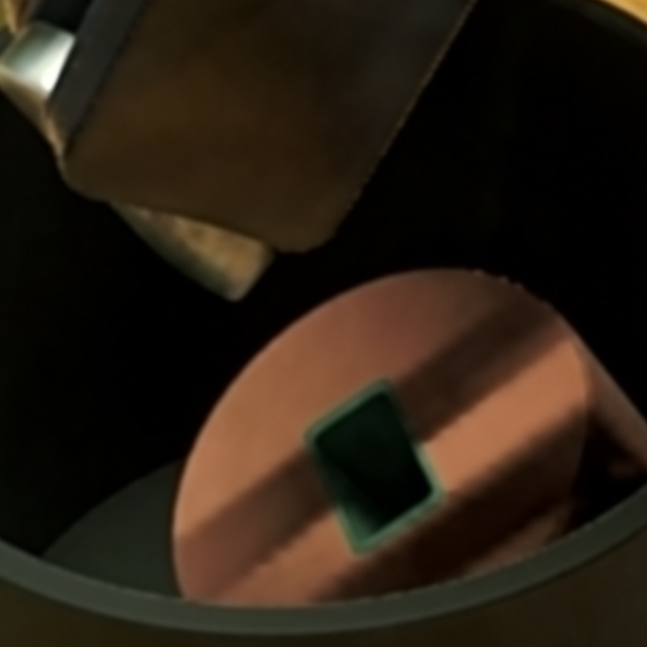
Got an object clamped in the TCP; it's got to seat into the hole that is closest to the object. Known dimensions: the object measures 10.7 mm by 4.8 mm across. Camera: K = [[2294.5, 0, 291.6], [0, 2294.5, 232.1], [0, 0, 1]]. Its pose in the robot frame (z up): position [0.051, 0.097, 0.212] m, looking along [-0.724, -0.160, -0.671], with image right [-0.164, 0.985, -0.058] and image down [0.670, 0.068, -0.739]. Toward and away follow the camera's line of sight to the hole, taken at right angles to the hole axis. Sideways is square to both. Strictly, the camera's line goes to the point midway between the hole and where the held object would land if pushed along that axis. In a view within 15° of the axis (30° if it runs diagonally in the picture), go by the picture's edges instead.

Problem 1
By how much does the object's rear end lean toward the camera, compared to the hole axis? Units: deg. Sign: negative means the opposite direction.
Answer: -0.4
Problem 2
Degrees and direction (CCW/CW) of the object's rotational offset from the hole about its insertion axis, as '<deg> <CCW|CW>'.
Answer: 25.3 CCW
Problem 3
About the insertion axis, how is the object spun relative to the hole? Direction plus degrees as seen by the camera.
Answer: CCW 25.3°
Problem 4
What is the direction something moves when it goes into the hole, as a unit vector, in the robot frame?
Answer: [-0.17, 0.43, -0.88]
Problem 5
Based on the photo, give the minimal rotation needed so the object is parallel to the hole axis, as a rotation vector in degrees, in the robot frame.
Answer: [0, 1, 0]
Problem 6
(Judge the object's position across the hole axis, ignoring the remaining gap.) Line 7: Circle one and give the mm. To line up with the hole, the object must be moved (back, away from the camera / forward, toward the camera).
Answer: Back, away from the camera, 8.4 mm
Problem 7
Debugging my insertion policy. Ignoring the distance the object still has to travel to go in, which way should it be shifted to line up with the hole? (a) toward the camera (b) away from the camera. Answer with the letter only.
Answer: b
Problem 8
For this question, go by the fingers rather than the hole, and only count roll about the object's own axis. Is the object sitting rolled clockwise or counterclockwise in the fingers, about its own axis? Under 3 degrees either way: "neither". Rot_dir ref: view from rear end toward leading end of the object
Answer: Counterclockwise
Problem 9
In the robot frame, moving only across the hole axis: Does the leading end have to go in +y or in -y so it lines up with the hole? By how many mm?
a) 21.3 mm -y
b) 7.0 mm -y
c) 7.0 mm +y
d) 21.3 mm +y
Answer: b
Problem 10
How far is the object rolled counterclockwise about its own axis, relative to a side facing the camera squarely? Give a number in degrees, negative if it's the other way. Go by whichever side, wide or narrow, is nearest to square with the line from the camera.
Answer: +12.8
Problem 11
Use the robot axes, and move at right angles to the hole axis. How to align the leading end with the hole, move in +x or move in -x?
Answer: -x
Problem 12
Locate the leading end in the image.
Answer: (232, 268)
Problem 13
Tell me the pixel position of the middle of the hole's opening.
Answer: (371, 464)
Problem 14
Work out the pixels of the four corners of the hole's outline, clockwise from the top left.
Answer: (310, 436), (384, 386), (436, 494), (358, 545)
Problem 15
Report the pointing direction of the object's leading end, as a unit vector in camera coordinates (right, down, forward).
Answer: [0.50, 0.58, 0.64]
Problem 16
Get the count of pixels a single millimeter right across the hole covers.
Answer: 11.5
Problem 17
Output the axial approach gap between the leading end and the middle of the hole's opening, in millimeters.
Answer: 34.2
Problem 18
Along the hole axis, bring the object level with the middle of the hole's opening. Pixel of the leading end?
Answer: (444, 494)
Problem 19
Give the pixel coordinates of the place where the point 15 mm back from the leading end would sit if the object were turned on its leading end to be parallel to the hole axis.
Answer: (120, 149)
